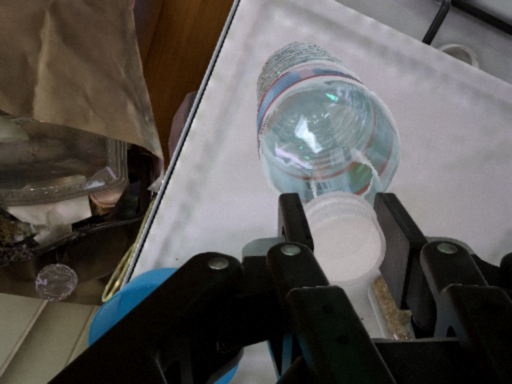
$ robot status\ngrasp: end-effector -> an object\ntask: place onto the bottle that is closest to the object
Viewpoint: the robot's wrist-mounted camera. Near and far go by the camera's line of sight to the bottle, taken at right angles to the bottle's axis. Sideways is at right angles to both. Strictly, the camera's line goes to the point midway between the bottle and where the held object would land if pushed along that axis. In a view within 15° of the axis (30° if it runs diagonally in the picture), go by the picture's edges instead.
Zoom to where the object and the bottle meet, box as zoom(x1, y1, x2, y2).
zoom(200, 120, 400, 320)
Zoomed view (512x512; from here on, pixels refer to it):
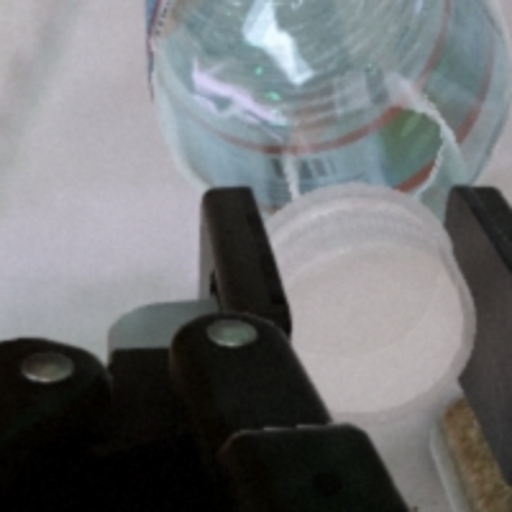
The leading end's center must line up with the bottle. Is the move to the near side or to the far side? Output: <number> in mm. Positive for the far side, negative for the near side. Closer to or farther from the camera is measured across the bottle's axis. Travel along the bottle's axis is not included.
-2.9
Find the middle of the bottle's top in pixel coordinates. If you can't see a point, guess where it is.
(381, 187)
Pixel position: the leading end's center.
(347, 280)
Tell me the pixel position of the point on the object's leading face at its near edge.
(309, 190)
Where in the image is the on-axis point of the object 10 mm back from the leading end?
(361, 319)
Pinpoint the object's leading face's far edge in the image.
(383, 364)
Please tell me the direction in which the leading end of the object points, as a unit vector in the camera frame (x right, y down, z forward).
[-0.02, -0.42, 0.91]
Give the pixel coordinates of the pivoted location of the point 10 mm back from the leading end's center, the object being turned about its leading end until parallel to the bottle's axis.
(360, 316)
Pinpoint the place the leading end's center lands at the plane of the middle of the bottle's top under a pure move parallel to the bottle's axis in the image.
(329, 228)
